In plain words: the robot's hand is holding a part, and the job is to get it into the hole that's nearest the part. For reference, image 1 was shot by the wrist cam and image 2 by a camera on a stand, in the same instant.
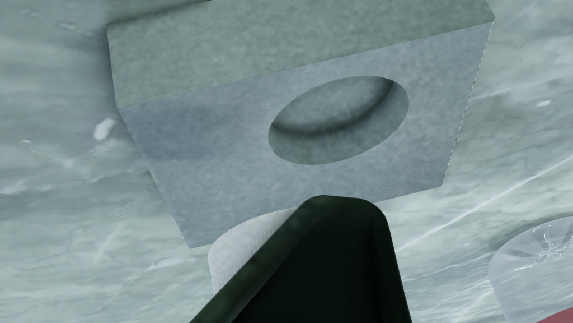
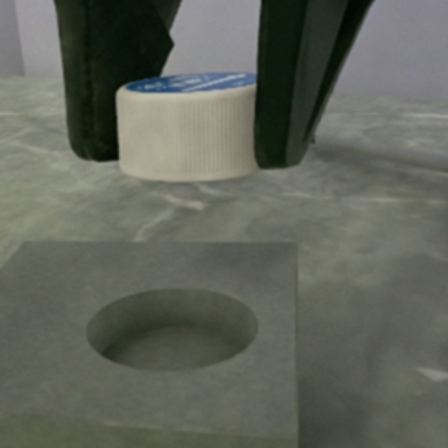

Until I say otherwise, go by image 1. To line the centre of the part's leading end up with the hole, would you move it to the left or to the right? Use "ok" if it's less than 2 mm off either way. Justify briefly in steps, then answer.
Leading end at [287, 244], hole at [339, 124]
Gap along the axis ≈ 25.8 mm
Pushed straight in, it lands at [258, 133]
Its miss has a component of 79.9 px to the left
Scale that way ≈ 4.74 px/mm
Offset = 79.9 / 4.74 = 16.9 mm
Answer: Right

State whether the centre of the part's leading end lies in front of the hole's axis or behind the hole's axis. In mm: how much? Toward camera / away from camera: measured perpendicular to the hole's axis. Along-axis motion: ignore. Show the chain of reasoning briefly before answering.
Image 1: leading end at [287, 244], hole at [339, 124]
Image 2: leading end at [198, 161], hole at [171, 325]
Let g be the gap along the axis, d the offset away from image 1's camera, and s the offset to the right in image 1
s ≈ -16.9 mm
In image 1 it looks 18.0 mm out along the axis: 0.84 g + 0.53 d + 0.04 s = 18.0
In image 2 it looks 7.0 mm across the axis (right is positive): -1.0 d - 0.06 s = 7.0
Solving: g = 26.0 mm, d = -6.0 mm
Answer: 6.0 mm in front

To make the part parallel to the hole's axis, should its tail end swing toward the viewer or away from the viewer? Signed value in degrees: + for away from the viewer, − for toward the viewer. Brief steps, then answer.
Leading end at [287, 244]
10 mm back along its center line: [298, 295]
If it were straight, that would be at [300, 295]
The difference has a component of 0.2 px toward the viewer
At about 1.87 px/mm, that's 0.2 / 1.87 = 0.1 mm
Its tail end leans asin(0.1 / 10) = 1° that way, so its leading end points away from the viewer
Answer: 1

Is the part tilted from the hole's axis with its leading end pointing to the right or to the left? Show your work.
Leading end at [287, 244]
10 mm back along its center line: [298, 295]
If it were straight, that would be at [300, 295]
The difference has a component of 2.4 px to the left
At about 5.6 px/mm, that's 2.4 / 5.6 = 0.4 mm
Its tail end leans asin(0.4 / 10) = 2° that way, so its leading end points to the right
Answer: Right
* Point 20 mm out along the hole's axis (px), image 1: [367, 204]
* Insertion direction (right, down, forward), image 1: [-0.24, -0.83, 0.51]
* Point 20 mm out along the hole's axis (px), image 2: [164, 223]
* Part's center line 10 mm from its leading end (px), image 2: [196, 108]
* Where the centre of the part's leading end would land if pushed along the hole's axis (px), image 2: [203, 284]

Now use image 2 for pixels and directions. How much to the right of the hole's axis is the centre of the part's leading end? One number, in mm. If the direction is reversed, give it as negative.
6.5

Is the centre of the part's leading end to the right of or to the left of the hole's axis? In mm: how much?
6.5 mm right
